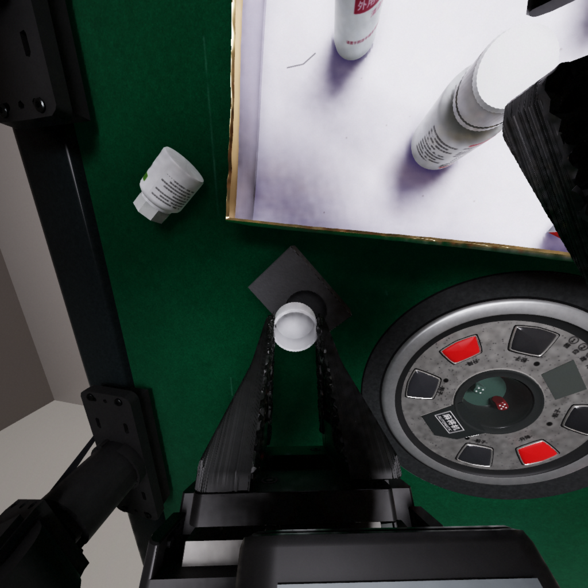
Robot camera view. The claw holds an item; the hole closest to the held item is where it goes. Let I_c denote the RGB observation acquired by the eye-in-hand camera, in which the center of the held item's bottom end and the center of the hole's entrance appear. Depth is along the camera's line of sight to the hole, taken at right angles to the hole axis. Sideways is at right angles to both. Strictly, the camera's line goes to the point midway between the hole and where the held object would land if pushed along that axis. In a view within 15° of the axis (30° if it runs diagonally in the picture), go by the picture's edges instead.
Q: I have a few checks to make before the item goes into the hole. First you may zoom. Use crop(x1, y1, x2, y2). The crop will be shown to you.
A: crop(250, 260, 350, 360)
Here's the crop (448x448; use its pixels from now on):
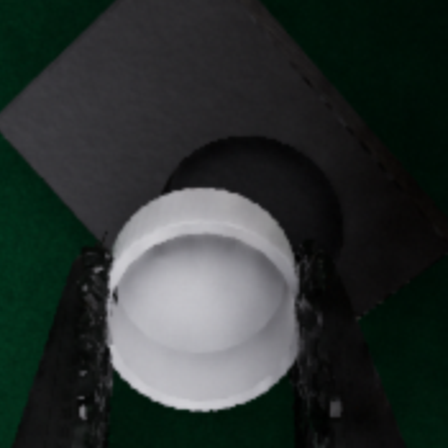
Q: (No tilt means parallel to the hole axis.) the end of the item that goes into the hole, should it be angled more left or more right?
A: right
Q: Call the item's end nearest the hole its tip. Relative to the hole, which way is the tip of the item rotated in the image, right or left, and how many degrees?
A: Left, 11 degrees
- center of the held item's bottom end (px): (201, 273)
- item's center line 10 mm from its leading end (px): (202, 302)
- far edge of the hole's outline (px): (214, 305)
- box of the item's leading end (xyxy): [108, 185, 294, 355]
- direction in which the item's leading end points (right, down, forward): [0.00, -0.30, 0.95]
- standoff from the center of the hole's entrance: 29.2 mm
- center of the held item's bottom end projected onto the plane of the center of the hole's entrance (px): (228, 215)
